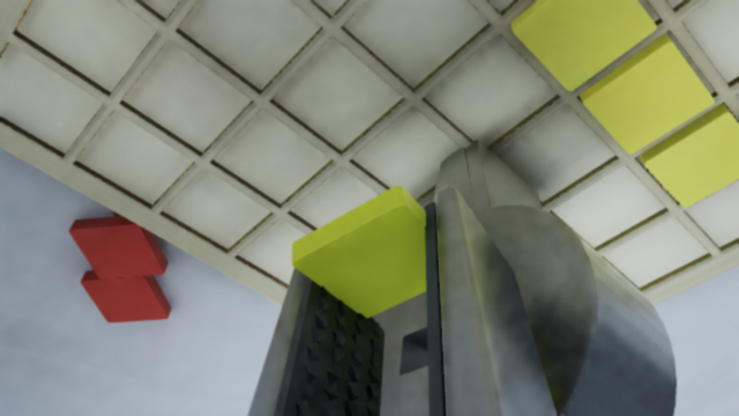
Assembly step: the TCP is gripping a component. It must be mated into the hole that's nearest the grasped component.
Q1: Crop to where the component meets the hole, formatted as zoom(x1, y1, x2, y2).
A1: zoom(260, 36, 640, 416)
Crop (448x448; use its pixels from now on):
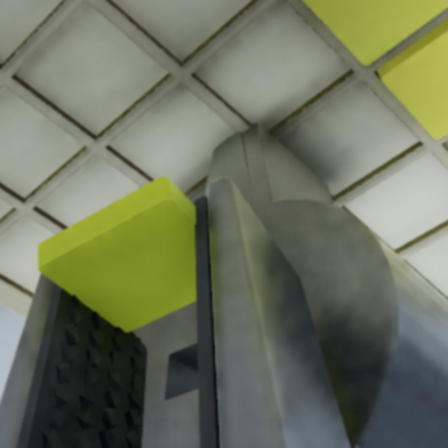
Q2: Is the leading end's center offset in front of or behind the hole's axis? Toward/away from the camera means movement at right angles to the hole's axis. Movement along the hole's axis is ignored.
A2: in front
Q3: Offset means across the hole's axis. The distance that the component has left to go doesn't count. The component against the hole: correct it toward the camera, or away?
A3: away
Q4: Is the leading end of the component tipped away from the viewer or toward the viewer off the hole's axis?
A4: away
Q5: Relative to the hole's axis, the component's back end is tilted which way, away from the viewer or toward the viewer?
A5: toward
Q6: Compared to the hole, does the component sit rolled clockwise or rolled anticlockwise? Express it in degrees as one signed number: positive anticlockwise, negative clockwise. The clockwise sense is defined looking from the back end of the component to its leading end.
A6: 11
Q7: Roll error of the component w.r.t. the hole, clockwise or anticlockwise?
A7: anticlockwise
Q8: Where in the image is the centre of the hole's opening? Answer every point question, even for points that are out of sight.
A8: (224, 355)
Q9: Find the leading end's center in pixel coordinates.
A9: (182, 295)
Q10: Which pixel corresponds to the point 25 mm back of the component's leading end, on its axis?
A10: (98, 222)
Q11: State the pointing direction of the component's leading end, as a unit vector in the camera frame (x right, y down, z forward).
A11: [0.56, 0.53, 0.63]
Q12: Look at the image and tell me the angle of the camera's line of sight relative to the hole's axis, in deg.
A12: 50°
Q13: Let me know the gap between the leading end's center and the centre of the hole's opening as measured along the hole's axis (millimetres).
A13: 17.2 mm
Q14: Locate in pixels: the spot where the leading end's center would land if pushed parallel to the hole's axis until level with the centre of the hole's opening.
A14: (245, 338)
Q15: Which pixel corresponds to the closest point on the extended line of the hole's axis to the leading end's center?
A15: (160, 314)
